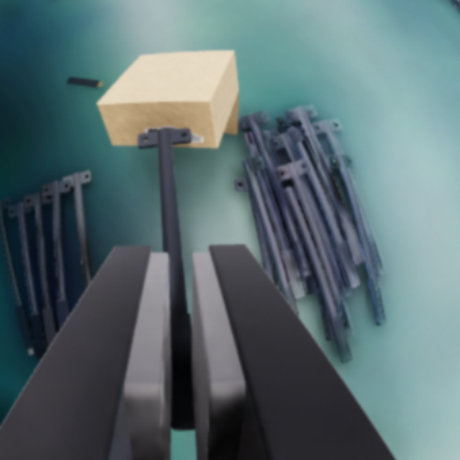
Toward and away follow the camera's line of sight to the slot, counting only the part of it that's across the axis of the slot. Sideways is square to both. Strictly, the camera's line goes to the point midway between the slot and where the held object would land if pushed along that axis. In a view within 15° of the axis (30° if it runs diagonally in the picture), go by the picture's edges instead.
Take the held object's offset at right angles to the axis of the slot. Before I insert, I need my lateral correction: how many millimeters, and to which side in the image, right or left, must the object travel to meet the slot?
3.5 mm, right

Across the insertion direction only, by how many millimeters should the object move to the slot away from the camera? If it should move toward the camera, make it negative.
+6.9 mm

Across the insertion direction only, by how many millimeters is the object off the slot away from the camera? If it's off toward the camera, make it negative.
-6.9 mm

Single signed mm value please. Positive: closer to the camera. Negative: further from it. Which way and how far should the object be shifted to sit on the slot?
-6.9

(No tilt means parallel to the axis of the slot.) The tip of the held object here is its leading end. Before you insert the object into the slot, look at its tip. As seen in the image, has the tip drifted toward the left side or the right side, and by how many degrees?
The left side, 19 degrees

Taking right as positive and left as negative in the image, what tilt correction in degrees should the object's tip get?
19°

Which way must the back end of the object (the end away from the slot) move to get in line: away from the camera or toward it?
Away from the camera
